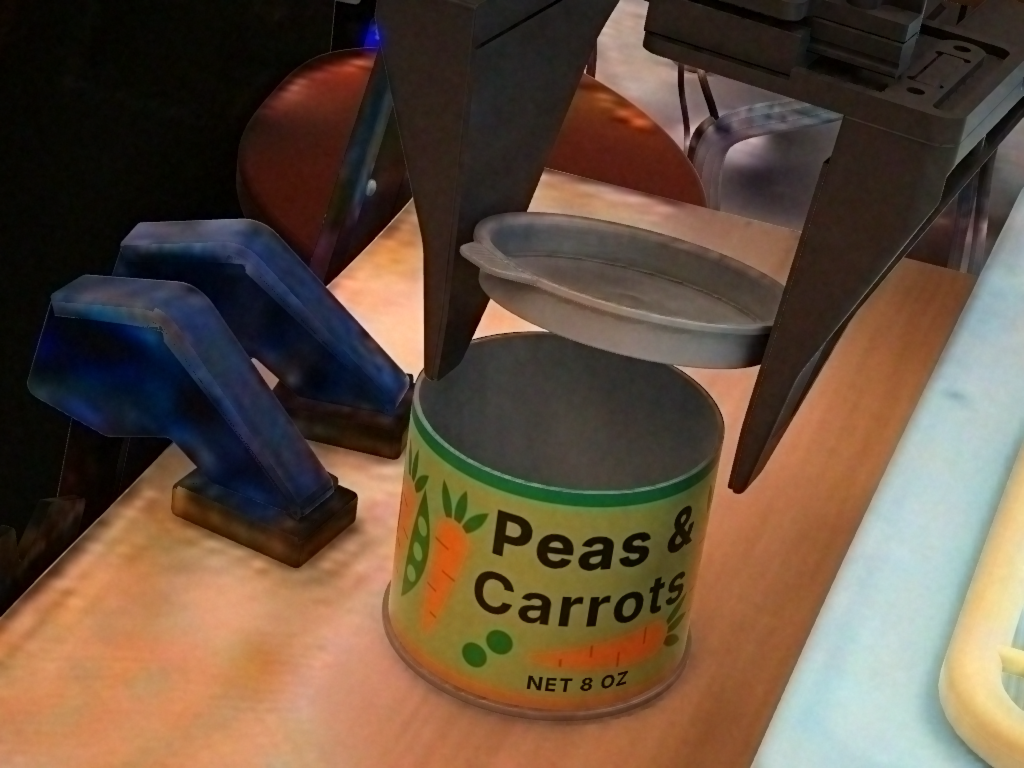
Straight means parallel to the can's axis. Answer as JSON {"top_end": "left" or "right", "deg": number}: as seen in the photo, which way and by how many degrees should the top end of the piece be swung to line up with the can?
{"top_end": "left", "deg": 5}
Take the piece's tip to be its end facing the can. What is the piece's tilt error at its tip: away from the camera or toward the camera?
The tip is off by 13° toward the camera.
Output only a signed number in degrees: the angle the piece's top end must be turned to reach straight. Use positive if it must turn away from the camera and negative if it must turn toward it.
-13
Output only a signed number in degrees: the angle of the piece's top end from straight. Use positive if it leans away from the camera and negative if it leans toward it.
13
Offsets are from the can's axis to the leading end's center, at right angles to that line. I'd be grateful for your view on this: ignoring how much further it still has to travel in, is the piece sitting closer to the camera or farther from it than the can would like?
closer
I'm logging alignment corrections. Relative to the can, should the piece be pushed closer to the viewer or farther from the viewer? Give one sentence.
It should be pushed farther from the viewer.
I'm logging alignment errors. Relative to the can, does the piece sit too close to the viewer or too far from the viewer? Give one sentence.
It sits too close to the viewer.
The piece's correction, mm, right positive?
-8.3 mm
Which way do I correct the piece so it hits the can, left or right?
left
